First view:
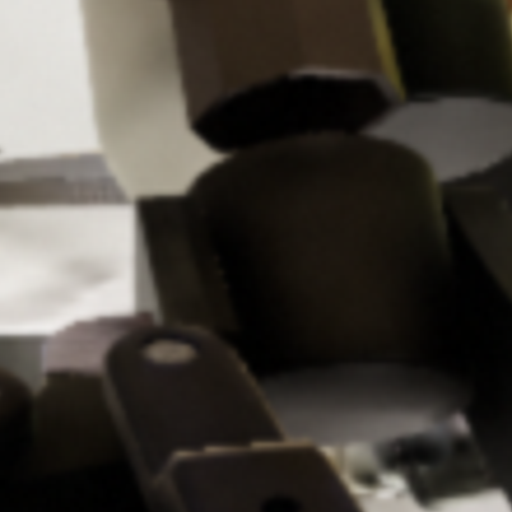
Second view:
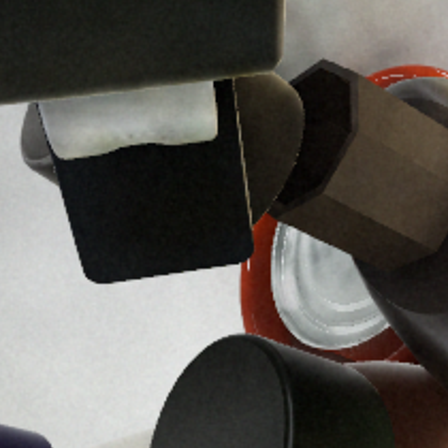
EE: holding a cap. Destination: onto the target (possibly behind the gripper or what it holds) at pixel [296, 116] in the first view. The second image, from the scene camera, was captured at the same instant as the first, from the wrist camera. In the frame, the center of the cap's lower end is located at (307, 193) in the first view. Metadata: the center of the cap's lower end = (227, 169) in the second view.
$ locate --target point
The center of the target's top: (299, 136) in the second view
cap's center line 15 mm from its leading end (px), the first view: (324, 310)
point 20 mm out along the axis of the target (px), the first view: (329, 281)
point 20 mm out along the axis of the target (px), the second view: (188, 76)
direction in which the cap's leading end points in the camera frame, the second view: [0.72, 0.49, 0.50]
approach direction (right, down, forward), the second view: [0.78, 0.38, 0.51]
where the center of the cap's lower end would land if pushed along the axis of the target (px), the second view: (259, 185)
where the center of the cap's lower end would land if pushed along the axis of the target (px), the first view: (298, 147)

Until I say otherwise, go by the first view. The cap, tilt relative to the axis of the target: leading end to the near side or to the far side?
far side

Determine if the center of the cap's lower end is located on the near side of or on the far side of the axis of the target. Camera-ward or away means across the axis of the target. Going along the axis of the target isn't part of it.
far side

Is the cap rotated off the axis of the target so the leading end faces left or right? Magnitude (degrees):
3° right

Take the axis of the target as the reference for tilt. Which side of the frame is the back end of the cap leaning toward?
Left
